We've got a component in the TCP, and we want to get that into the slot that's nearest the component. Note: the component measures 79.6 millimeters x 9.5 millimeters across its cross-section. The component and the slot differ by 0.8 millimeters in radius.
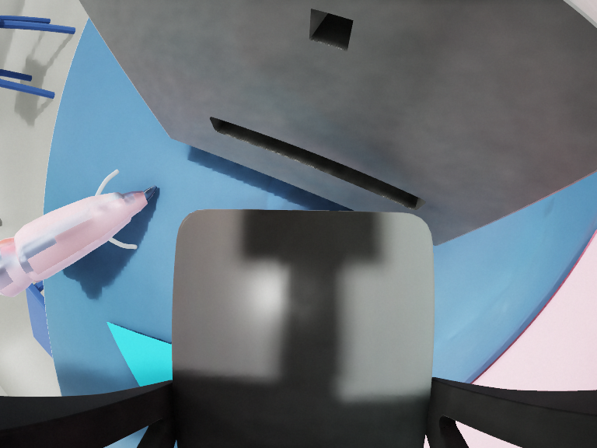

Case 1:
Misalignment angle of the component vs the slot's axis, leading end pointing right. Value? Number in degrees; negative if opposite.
-22
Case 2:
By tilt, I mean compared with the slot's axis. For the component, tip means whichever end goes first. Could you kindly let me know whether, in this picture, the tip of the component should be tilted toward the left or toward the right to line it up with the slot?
The tip should be tilted toward the right.
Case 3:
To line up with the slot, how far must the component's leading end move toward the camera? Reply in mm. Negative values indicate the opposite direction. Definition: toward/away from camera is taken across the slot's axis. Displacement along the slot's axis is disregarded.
-4.0
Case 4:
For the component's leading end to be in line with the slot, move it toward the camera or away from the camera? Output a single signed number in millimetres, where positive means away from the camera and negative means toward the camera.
4.0
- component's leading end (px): (306, 212)
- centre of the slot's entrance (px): (313, 160)
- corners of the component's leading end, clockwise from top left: (189, 206), (421, 211), (410, 218), (198, 214)
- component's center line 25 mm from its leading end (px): (304, 294)
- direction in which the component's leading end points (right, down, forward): [0.02, -0.97, 0.22]
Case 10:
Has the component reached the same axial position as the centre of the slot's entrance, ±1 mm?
no
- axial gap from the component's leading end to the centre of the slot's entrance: 19.1 mm
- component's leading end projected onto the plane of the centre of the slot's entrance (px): (328, 161)
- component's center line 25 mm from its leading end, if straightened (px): (272, 287)
